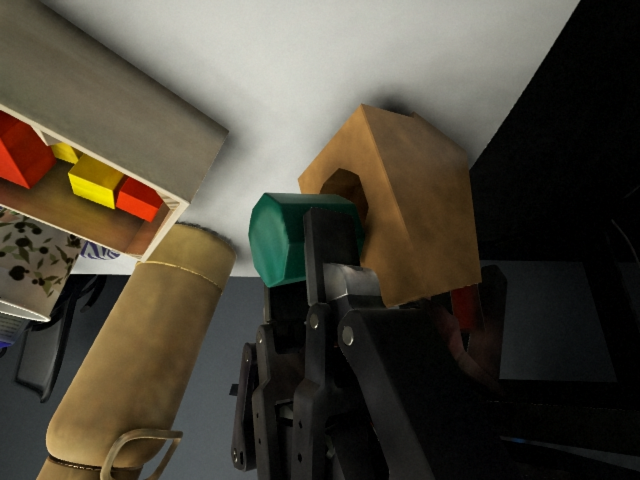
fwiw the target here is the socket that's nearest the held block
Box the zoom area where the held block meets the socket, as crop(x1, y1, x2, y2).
crop(180, 130, 430, 380)
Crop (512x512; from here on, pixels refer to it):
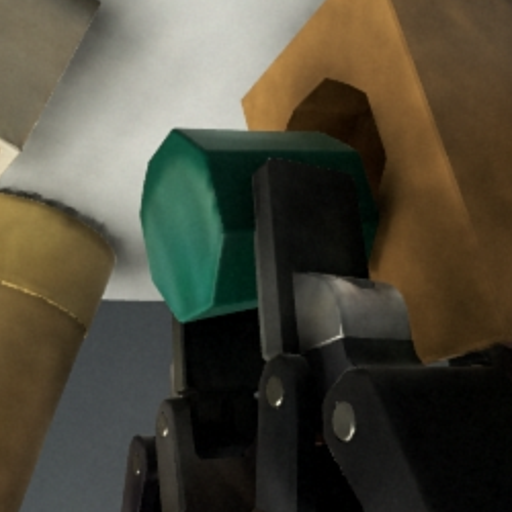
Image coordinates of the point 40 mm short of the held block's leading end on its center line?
(176, 226)
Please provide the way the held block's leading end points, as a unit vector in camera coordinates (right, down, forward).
[0.82, -0.06, 0.57]
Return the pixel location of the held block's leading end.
(324, 215)
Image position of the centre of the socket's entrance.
(326, 161)
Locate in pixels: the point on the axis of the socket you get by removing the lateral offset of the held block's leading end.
(316, 161)
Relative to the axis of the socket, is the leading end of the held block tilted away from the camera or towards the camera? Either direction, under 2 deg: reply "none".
none
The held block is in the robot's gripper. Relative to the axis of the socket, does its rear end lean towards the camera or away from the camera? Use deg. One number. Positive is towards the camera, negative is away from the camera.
0.4
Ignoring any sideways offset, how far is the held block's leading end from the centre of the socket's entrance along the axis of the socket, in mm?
3.3 mm
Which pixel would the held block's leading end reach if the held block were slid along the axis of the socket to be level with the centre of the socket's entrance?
(334, 215)
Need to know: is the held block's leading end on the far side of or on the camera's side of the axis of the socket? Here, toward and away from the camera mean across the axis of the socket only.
Camera's side
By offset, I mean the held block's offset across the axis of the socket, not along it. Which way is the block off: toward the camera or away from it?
Toward the camera, 3.0 mm.
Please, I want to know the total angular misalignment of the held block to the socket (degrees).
0.8 deg
